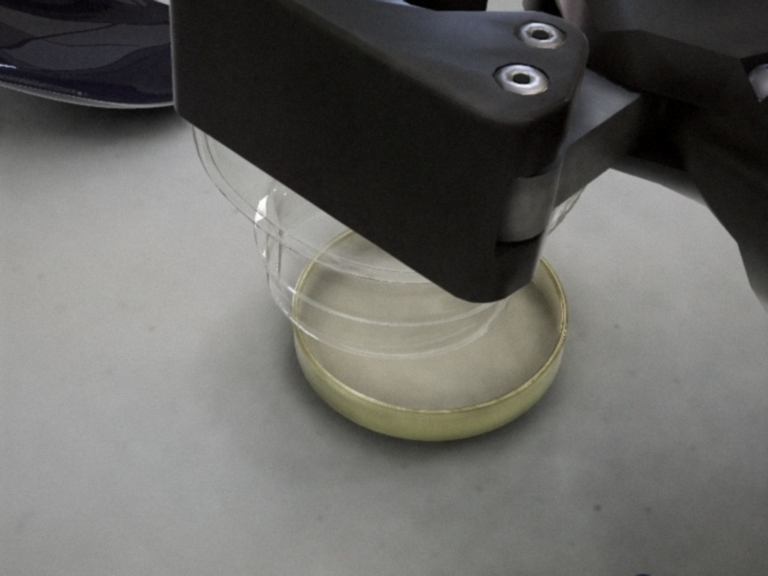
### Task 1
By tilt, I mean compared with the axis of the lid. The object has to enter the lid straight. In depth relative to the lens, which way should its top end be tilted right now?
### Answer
Toward the lens
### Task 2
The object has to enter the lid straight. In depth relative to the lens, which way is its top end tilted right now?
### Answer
Away from the lens
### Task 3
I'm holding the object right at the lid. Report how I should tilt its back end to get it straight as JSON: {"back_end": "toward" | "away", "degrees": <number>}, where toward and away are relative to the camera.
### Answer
{"back_end": "toward", "degrees": 6}
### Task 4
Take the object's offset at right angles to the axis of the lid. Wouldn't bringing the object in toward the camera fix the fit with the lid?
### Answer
Yes
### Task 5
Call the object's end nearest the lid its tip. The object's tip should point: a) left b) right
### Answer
b
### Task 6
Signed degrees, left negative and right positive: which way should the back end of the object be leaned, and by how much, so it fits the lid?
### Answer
-4°
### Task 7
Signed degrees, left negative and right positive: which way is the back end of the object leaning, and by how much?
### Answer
+4°
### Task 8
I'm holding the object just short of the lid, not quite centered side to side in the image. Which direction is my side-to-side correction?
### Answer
Rightward.
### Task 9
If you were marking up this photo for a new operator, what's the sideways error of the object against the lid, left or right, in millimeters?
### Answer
Left, 9.7 mm
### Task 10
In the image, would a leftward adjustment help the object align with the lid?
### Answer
No
